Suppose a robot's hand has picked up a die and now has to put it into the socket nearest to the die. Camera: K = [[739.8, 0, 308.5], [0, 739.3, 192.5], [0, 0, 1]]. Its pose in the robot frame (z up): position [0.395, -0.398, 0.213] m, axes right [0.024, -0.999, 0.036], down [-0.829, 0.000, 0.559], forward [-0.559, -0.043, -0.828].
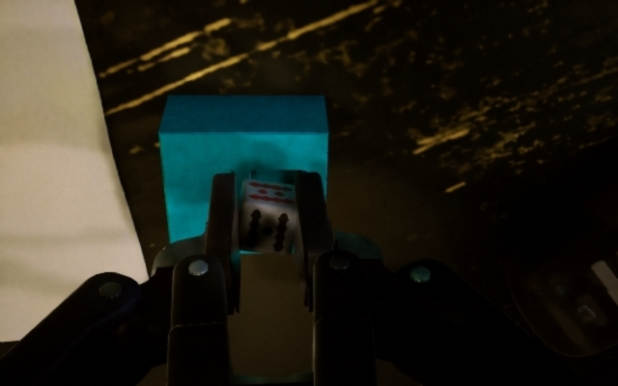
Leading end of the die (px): [266, 204]
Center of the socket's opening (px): [278, 194]
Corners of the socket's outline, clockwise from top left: [249, 170], [308, 170], [307, 218], [250, 218]
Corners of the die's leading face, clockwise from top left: [243, 176], [297, 184], [288, 230], [235, 223]
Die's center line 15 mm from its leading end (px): [266, 229]
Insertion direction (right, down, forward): [-0.04, -0.56, 0.83]
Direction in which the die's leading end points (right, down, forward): [-0.06, -0.47, 0.88]
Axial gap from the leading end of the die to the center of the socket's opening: 8.3 mm
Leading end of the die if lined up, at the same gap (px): [278, 210]
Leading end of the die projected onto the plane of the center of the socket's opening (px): [266, 188]
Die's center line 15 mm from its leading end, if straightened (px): [265, 234]

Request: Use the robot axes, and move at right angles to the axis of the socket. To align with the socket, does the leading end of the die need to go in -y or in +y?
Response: -y

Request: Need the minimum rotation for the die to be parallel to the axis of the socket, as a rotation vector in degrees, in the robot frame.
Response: [-1, -6, 0]

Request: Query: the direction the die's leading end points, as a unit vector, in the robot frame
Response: [-0.11, 0.02, -0.99]

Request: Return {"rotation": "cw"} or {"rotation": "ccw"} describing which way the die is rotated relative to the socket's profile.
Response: {"rotation": "cw"}

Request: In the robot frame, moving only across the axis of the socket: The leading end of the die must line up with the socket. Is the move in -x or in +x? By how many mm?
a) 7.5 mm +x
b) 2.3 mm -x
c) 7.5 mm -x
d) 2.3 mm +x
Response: b

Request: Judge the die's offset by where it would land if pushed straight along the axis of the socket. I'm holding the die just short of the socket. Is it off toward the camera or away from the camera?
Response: It's off toward the camera.

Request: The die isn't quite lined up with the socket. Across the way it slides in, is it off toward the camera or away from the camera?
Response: toward

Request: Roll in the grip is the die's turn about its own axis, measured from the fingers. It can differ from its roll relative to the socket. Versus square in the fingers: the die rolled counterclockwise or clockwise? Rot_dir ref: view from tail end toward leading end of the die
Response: Clockwise

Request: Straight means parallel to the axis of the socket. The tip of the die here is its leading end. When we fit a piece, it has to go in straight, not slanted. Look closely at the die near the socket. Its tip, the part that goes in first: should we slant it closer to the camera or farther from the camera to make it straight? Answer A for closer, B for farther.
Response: A

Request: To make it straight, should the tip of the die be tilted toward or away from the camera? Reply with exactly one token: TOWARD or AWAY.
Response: TOWARD

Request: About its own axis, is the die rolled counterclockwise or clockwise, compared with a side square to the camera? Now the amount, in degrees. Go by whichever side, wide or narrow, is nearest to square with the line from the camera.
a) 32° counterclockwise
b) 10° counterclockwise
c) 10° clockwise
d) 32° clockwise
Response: c

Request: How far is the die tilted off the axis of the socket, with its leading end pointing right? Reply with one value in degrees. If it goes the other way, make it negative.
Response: -1
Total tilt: 6°
